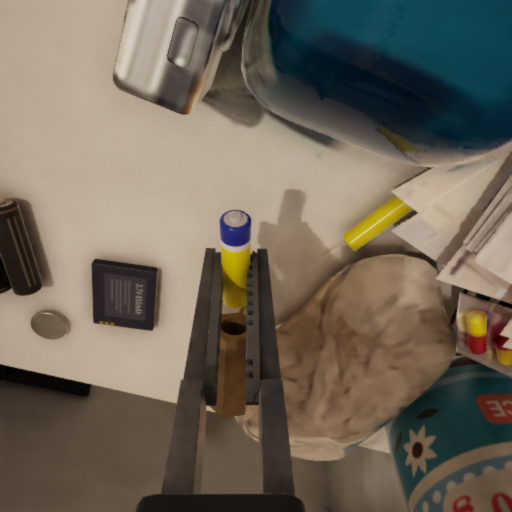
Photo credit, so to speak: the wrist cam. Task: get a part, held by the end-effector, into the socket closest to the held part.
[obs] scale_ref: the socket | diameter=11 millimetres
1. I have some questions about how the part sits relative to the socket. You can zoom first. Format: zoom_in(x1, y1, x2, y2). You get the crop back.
zoom_in(160, 180, 340, 360)
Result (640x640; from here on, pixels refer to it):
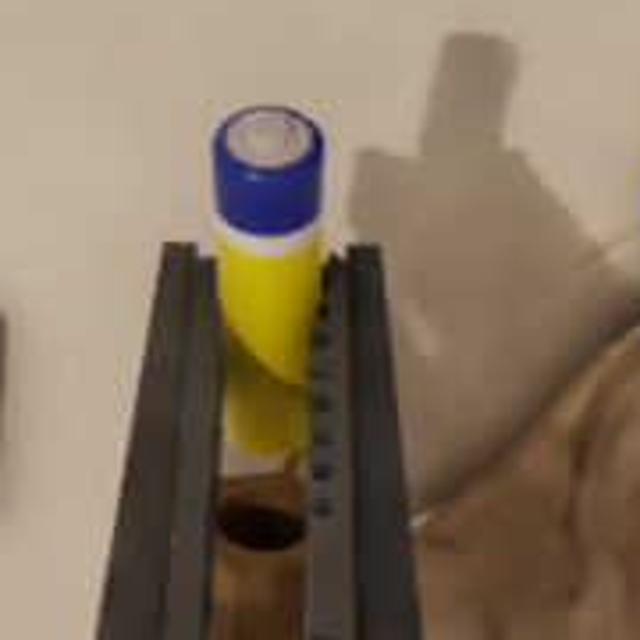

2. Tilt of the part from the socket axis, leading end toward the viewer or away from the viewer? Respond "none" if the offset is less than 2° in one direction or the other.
away

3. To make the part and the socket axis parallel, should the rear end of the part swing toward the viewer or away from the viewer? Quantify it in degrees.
17° away

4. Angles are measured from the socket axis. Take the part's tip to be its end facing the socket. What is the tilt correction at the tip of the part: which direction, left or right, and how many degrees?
Left, 2°

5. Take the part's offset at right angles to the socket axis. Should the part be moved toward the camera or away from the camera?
toward the camera

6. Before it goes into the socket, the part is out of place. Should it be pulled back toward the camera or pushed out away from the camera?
Pulled back

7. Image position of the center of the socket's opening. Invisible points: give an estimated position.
[263, 519]

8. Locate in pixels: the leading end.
[270, 425]

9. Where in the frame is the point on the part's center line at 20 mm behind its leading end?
[269, 306]

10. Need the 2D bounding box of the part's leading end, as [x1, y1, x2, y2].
[224, 389, 316, 463]

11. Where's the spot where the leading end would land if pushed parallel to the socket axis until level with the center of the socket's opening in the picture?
[265, 507]
